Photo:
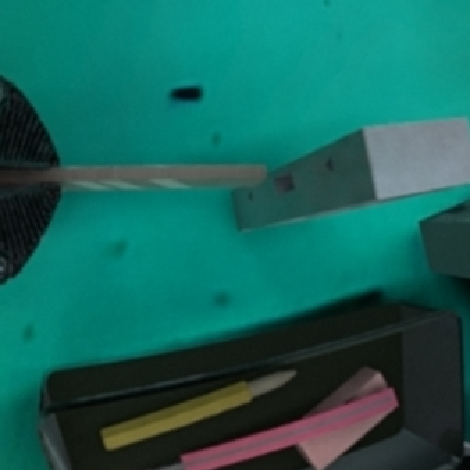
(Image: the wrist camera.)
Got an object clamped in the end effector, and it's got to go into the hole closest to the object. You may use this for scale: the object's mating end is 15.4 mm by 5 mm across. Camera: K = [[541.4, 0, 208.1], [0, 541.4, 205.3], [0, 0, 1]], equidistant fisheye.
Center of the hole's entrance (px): [283, 183]
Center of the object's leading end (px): [261, 176]
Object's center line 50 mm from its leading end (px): [127, 177]
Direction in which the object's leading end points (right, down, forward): [0.98, -0.02, 0.17]
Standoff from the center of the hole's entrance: 5.3 mm
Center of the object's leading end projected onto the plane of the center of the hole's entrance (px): [274, 174]

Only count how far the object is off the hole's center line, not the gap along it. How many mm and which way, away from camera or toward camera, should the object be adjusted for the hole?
7.2 mm toward the camera.

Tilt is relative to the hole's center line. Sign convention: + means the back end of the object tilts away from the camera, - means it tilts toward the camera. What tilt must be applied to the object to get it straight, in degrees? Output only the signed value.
-6

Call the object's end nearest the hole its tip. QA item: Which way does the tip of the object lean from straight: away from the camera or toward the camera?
The tip leans 6° toward the camera.

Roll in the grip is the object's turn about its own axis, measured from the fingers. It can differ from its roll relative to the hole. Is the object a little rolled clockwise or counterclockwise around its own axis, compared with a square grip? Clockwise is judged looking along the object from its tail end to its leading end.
Counterclockwise

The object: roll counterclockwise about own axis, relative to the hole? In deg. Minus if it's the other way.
+4

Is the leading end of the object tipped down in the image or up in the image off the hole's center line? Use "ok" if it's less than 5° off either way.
Down

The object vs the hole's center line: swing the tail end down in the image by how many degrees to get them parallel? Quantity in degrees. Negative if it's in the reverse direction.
+7
